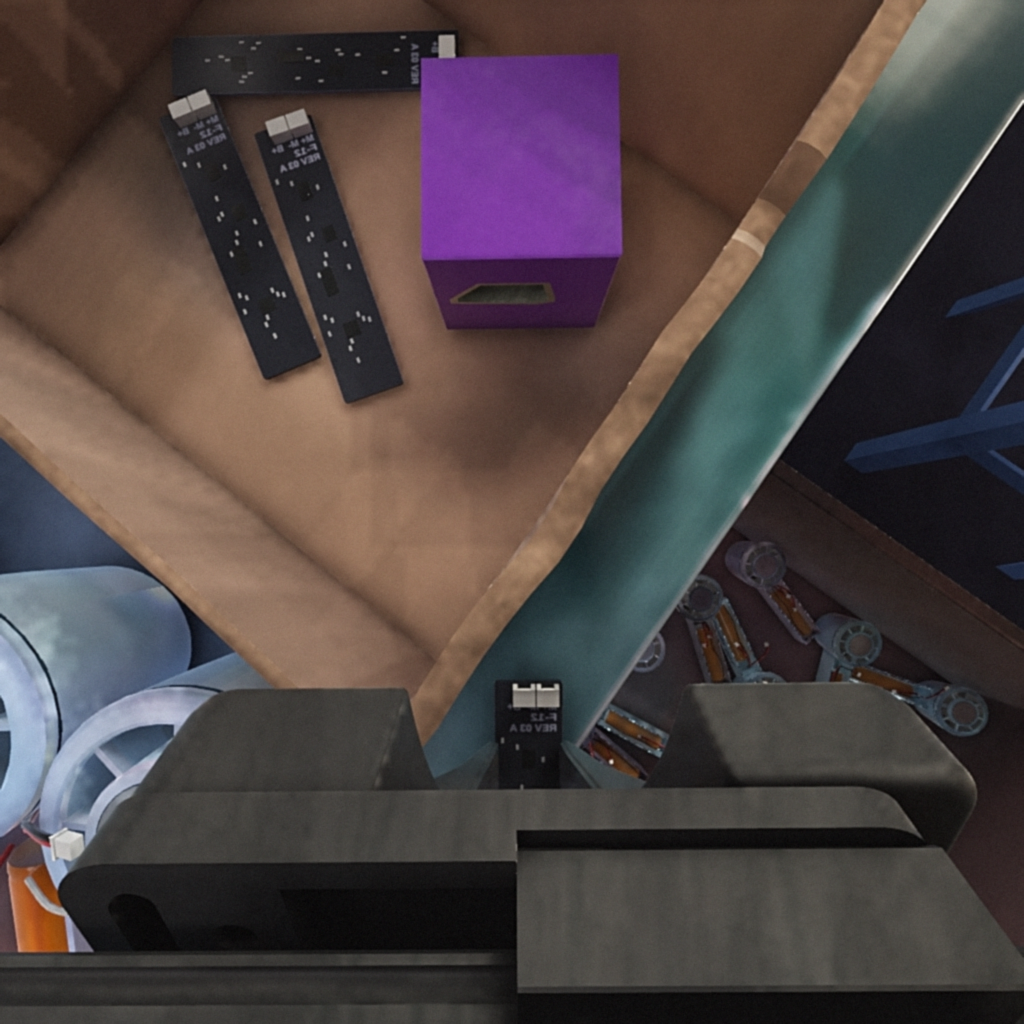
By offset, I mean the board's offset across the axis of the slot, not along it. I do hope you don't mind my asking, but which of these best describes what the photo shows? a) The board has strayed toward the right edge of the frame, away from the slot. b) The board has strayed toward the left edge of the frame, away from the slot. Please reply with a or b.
a
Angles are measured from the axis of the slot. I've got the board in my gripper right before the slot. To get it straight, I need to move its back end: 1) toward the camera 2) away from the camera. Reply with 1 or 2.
1
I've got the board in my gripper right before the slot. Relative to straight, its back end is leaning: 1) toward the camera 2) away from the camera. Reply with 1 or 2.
2
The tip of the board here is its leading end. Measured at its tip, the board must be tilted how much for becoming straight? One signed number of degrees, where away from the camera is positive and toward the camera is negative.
+9.9°
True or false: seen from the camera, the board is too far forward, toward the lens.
False
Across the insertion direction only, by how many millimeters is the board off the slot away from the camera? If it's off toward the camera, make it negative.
+10.2 mm
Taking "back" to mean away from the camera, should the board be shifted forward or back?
forward
